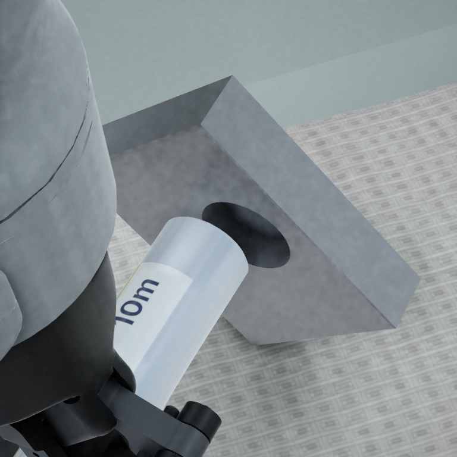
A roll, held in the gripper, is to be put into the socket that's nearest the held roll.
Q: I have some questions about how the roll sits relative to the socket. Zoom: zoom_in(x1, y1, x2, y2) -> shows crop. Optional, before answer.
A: zoom_in(110, 150, 330, 370)
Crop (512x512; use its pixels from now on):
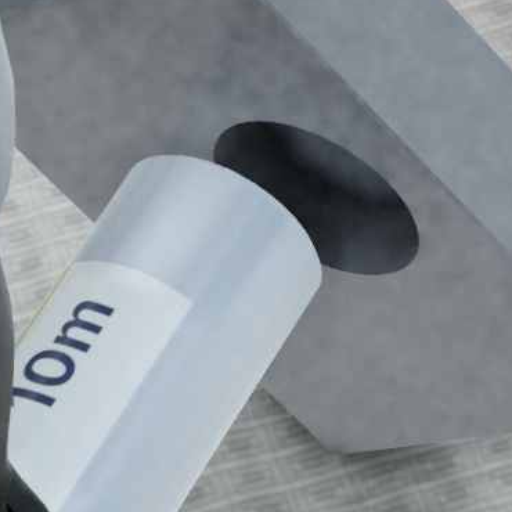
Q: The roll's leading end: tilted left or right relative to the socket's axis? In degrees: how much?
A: Right, 1°
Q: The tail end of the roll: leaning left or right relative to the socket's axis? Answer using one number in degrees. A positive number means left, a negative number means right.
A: 1
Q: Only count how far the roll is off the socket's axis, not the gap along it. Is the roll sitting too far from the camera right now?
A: Yes
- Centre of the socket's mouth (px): (315, 199)
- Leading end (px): (227, 224)
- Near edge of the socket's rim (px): (346, 149)
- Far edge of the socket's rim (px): (285, 246)
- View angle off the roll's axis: 62°
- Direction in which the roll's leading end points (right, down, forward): [0.47, -0.74, 0.49]
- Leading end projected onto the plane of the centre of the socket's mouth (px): (248, 189)
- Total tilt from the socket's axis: 1°
